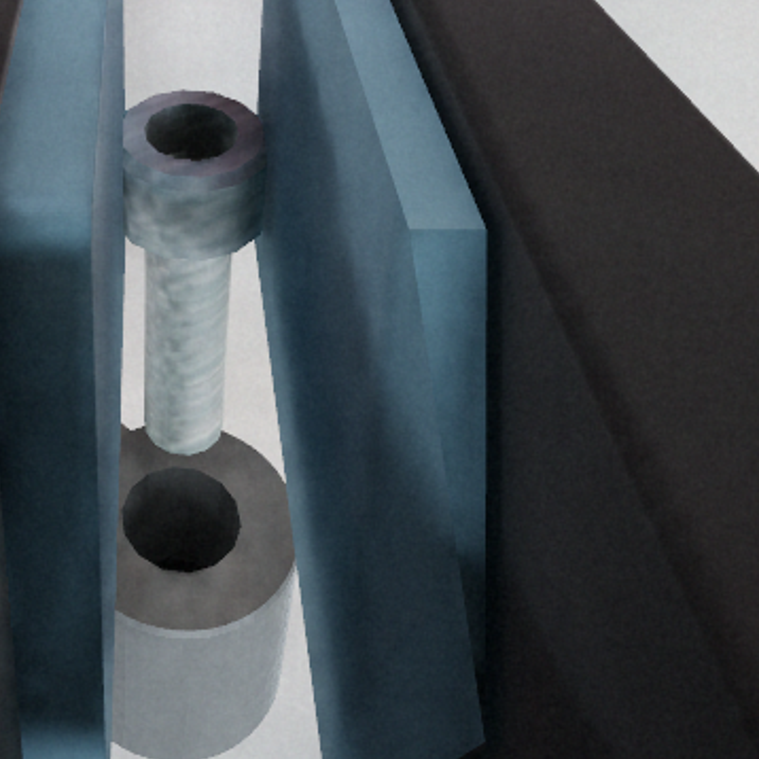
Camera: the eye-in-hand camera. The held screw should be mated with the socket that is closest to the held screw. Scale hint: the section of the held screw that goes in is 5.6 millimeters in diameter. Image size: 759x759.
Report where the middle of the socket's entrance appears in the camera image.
(181, 517)

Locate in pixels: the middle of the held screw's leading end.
(183, 426)

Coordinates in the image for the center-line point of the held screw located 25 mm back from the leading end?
(190, 144)

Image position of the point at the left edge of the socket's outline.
(121, 512)

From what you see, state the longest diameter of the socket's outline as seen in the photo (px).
119 px

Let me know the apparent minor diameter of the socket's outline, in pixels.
103 px

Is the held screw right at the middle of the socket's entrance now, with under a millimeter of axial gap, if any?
no

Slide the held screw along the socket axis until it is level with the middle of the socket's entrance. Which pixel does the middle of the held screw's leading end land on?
(181, 457)

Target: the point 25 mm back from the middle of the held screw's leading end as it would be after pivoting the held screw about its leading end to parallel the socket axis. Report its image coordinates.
(199, 145)

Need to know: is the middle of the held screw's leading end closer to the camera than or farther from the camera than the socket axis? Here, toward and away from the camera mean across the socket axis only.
farther

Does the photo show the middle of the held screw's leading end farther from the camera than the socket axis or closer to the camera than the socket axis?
farther

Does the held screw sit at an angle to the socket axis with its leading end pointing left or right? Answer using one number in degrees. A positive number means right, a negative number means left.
1

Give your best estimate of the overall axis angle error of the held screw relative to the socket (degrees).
1°
